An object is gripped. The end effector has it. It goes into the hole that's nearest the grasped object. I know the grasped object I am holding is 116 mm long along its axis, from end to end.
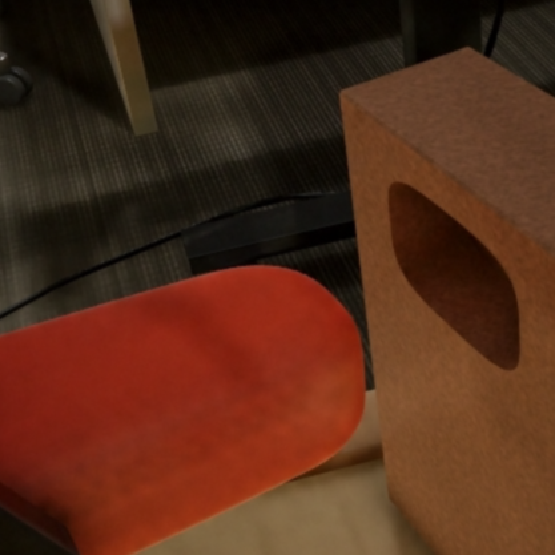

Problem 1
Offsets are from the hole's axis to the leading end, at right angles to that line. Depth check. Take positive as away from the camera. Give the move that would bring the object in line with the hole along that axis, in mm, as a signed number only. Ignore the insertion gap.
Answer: -1.4

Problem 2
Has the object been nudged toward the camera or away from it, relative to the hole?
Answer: Away from it

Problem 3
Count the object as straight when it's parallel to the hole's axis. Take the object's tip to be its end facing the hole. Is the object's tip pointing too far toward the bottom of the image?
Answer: Yes

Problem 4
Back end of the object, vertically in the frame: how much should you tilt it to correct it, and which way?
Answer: 2°, down

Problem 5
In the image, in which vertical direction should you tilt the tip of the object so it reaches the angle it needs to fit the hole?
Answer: Up

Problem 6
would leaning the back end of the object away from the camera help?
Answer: yes

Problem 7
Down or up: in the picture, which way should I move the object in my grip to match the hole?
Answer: up

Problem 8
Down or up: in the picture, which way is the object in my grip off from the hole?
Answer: down

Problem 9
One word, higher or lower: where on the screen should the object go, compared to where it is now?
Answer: higher
